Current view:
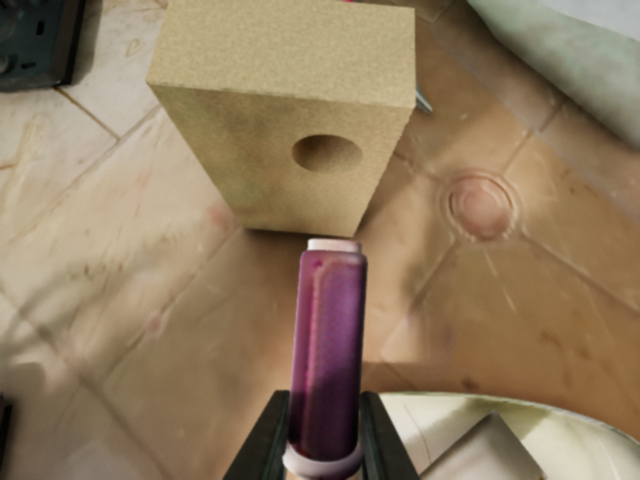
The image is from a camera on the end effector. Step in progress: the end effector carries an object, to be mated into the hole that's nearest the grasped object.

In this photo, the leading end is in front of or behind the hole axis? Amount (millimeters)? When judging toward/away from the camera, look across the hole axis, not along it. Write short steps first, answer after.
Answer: Leading end at [335, 241], hole at [327, 156]
Gap along the axis ≈ 30.7 mm
Pushed straight in, it lands at [341, 151]
Its miss has a component of 5.6 px toward the viewer
Scale that way ≈ 1.68 px/mm
Offset = 5.6 / 1.68 = 3.3 mm
Answer: In front, 3.3 mm

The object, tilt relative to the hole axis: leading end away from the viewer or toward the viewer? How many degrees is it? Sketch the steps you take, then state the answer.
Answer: If it were straight, the object would be seen about 73° from end-on
It's seen about 86° from end-on
Its back end leans 86 - 73 = 13° away from the viewer, so its leading end points toward the viewer
Answer: Toward, 13°
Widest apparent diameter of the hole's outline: 72 px
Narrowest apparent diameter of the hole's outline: 39 px
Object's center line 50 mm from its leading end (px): [324, 414]
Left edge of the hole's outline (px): [291, 154]
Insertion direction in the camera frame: [0.08, -0.96, 0.28]
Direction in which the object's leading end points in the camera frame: [0.07, -1.00, 0.07]
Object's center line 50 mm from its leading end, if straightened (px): [322, 430]
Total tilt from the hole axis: 12°
